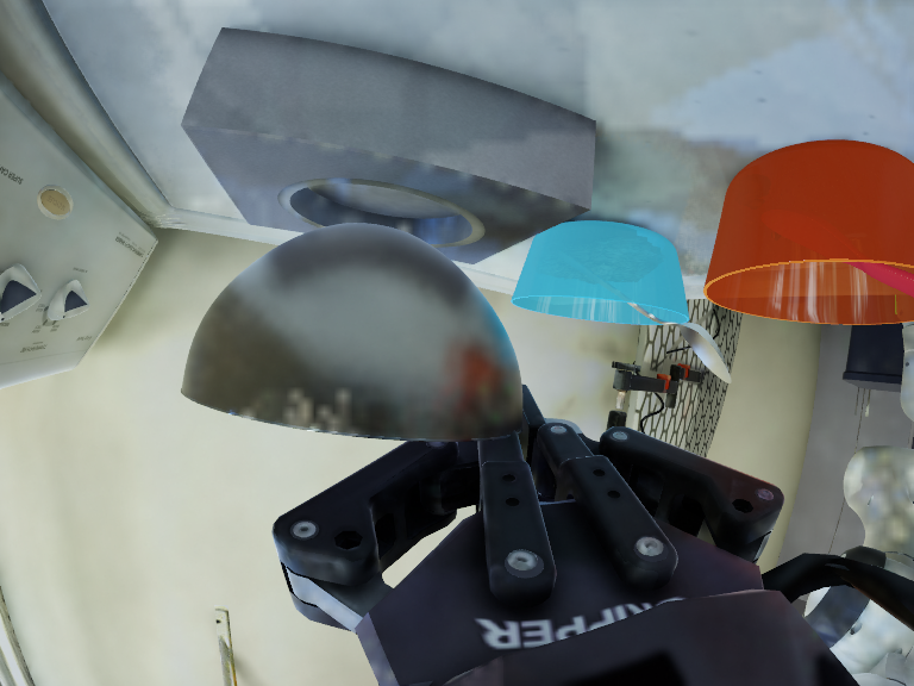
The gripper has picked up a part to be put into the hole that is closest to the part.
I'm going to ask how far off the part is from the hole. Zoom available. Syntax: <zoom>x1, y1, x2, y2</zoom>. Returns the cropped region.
<zoom>240, 120, 650, 530</zoom>
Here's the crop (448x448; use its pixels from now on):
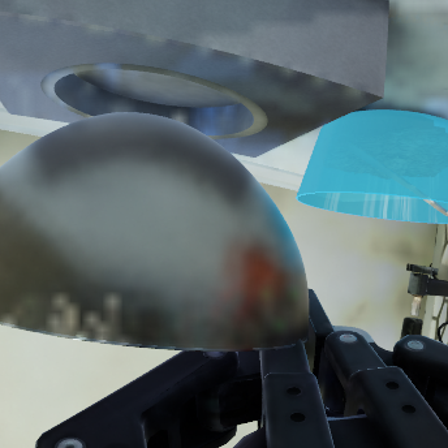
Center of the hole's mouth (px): (153, 107)
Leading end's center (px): (148, 128)
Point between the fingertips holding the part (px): (287, 313)
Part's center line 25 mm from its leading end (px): (136, 200)
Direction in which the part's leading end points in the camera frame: [0.13, -0.99, 0.07]
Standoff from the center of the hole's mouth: 15 mm
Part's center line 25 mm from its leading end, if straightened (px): (135, 200)
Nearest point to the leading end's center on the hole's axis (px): (146, 143)
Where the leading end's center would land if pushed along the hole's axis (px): (155, 89)

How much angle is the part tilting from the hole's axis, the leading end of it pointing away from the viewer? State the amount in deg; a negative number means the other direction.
3

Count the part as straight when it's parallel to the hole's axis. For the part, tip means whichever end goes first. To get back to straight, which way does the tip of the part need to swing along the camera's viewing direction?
Toward the camera

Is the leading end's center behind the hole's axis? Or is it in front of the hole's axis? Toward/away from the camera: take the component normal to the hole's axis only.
In front
